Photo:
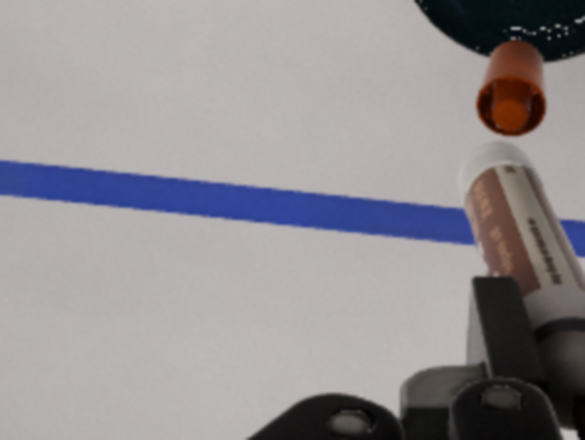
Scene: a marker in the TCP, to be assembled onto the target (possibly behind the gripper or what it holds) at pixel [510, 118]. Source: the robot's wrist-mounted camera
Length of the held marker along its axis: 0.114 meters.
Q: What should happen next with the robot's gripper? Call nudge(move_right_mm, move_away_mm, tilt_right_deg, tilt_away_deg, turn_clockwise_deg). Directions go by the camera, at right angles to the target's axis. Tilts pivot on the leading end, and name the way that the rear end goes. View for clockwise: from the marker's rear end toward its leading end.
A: nudge(1.8, -0.5, -9, 17, 0)
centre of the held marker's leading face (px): (496, 178)
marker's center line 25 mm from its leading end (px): (510, 215)
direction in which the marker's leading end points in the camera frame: [-0.06, -0.36, 0.93]
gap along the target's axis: 27 mm
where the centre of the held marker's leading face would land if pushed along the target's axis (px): (502, 119)
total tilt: 19°
